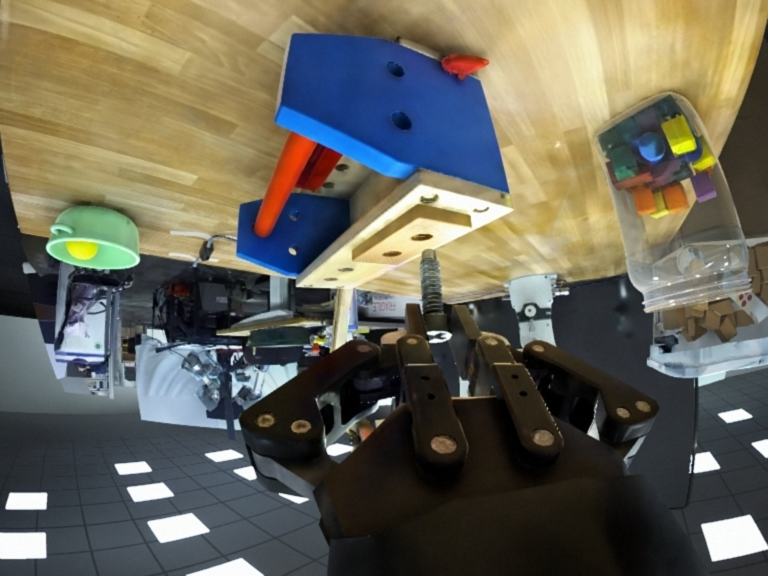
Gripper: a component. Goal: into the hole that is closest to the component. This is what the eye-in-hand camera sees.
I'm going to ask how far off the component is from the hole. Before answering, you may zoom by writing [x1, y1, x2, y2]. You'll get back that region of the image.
[350, 170, 500, 320]
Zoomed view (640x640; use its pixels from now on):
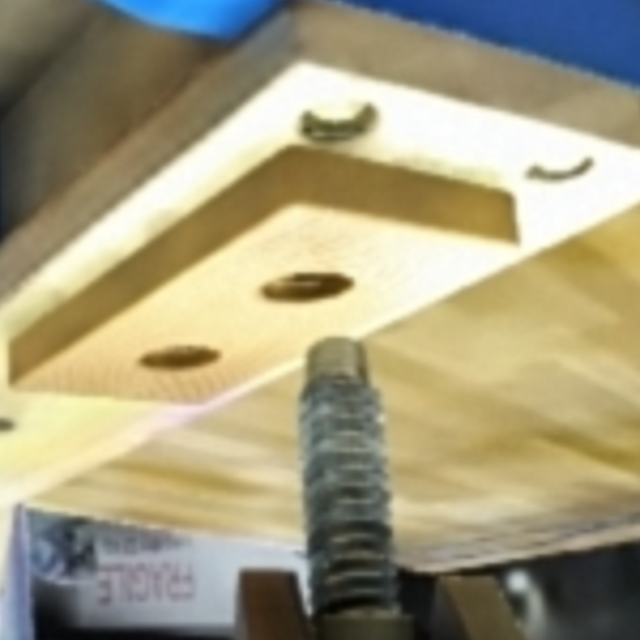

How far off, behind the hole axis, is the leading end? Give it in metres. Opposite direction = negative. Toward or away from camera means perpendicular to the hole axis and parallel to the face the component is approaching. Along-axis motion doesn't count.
-0.0099

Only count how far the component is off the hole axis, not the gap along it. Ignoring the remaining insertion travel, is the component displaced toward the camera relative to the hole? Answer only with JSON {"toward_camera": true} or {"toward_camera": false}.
{"toward_camera": true}

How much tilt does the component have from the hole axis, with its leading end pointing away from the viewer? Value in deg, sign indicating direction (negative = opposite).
16

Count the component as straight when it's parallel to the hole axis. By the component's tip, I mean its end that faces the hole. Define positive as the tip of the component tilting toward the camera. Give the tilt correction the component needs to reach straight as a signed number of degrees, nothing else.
16
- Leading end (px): (335, 350)
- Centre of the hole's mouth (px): (308, 288)
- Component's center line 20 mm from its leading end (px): (345, 482)
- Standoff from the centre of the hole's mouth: 0.0125 m
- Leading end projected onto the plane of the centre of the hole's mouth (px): (326, 263)
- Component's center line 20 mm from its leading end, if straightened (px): (349, 495)
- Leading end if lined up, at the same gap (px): (316, 371)
